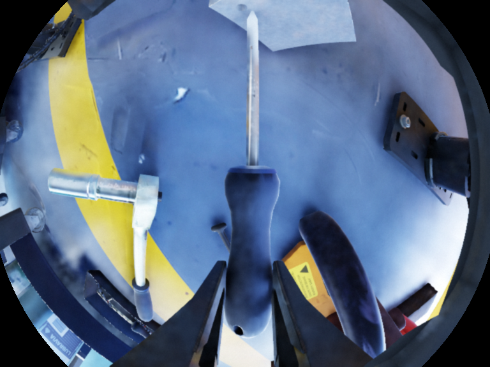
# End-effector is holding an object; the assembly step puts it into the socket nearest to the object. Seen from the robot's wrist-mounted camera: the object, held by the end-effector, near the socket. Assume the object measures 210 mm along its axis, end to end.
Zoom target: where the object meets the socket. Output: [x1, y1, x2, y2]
[190, 0, 290, 100]
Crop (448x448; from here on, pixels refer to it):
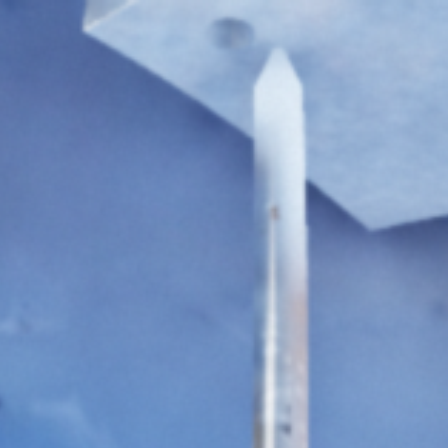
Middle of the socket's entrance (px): [229, 33]
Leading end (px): [278, 51]
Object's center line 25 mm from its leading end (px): [278, 175]
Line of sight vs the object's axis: 41 degrees
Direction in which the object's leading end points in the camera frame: [0.01, -0.99, -0.13]
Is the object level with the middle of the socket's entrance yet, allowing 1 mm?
Yes
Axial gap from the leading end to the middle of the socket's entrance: 0.4 mm
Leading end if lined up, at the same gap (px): [229, 35]
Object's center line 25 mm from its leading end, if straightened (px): [279, 187]
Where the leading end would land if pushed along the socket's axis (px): [278, 49]
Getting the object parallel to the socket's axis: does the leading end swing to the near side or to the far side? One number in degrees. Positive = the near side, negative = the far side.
+6
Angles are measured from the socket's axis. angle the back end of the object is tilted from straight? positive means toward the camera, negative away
+6°
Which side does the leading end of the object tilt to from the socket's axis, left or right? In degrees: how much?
0 degrees
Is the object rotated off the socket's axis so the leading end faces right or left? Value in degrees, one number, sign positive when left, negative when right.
0
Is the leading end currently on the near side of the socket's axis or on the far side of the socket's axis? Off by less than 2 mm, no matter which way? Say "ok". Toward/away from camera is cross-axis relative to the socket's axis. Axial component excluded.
Far side
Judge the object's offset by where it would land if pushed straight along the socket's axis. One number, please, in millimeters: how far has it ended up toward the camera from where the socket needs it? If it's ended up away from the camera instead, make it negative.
-3.4 mm
